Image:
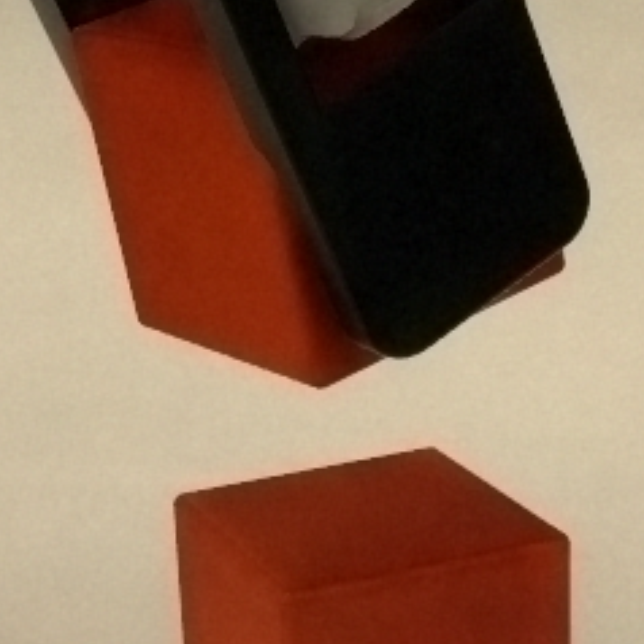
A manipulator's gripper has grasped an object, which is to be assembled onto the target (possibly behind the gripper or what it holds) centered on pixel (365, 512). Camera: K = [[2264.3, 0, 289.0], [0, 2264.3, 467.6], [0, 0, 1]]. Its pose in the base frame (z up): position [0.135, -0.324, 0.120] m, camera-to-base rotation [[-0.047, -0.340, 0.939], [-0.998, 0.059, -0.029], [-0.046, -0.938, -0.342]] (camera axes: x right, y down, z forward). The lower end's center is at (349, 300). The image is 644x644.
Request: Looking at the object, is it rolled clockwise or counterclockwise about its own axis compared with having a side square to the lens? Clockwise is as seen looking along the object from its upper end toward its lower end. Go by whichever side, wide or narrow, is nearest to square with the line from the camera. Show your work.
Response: Across its lower end, its midline runs from (222, 359) to (467, 245)
Square to the camera, that would run from (194, 331) to (504, 269)
So it's rolled about 34° counterclockwise
=> counterclockwise
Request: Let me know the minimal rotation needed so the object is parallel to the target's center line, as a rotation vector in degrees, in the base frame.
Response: [9, 5, 0]
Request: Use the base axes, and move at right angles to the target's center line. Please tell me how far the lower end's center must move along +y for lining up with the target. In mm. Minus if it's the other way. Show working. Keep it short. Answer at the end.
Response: Move right ≈ 0.7 mm, along [-0.06, -1.00, 0.00]
Move farther from the camera ≈ -0.7 mm, along [1.00, -0.06, 0.00]
y: 0.7 × -1.0 + -0.7 × -0.06 = -0.7 mm
=> -0.7
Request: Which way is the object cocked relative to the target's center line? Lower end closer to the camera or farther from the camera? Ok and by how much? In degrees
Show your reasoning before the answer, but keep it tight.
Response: If it were straight, the object would be seen about 74° from end-on
It's seen about 69° from end-on
Its upper end leans 74 - 69 = 5° closer to the camera, so its lower end points farther from the camera
=> 5 degrees farther
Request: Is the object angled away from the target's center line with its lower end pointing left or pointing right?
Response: right
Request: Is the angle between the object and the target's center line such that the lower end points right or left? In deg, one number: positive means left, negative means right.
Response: -8
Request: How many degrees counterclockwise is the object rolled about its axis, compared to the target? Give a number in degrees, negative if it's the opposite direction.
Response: 13
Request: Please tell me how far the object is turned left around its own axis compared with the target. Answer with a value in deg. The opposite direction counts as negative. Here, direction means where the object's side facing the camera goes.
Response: -13
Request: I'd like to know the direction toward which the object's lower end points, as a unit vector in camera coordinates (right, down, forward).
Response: [0.19, 0.88, 0.42]
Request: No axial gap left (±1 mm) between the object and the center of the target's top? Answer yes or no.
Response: no
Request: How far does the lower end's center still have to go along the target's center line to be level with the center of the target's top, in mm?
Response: 18.2 mm
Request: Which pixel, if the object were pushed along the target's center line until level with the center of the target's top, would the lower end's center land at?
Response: (357, 509)
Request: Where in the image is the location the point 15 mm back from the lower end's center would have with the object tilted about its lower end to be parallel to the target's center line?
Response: (342, 117)
